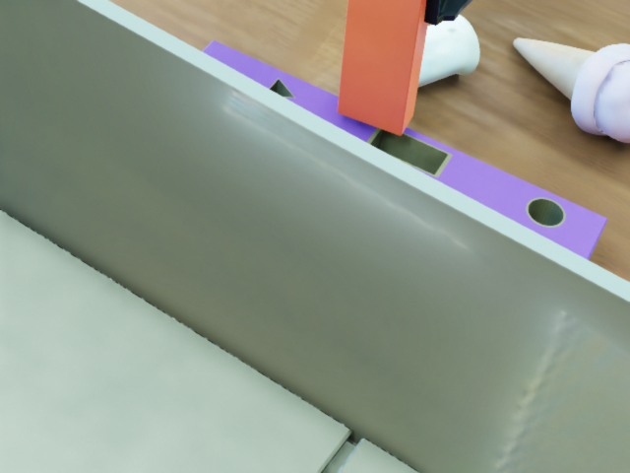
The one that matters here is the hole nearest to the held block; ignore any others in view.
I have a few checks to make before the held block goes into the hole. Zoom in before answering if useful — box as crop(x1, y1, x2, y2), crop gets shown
crop(190, 0, 490, 300)
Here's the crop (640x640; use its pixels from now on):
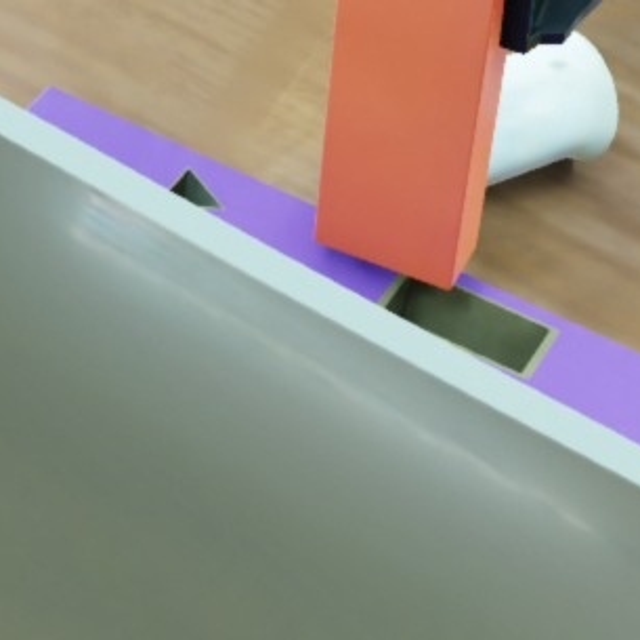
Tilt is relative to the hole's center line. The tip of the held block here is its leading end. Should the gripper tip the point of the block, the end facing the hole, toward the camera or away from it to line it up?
Toward the camera
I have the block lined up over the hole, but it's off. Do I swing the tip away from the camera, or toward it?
Toward the camera.
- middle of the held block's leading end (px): (394, 245)
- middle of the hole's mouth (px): (466, 320)
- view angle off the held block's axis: 46 degrees
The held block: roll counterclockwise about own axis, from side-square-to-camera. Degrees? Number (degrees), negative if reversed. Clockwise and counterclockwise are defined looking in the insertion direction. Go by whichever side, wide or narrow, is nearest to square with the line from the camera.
-18
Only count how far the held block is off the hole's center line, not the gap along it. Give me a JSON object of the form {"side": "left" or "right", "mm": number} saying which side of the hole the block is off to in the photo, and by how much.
{"side": "left", "mm": 16.6}
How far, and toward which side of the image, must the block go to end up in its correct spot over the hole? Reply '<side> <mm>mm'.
right 16.6mm
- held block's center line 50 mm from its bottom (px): (420, 40)
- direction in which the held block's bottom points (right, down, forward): [-0.05, 0.64, 0.77]
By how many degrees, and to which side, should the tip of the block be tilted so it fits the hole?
4° to the left
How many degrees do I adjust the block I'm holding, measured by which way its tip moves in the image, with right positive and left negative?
-4°
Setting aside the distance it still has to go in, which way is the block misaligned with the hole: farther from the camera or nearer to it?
Farther
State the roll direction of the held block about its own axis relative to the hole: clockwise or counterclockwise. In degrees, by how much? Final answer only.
counterclockwise, 3 degrees
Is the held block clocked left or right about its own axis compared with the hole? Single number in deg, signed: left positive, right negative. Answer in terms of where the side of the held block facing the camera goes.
-3
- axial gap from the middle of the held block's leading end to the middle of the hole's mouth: 4.1 mm
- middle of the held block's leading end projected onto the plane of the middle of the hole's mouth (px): (390, 260)
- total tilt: 5 degrees
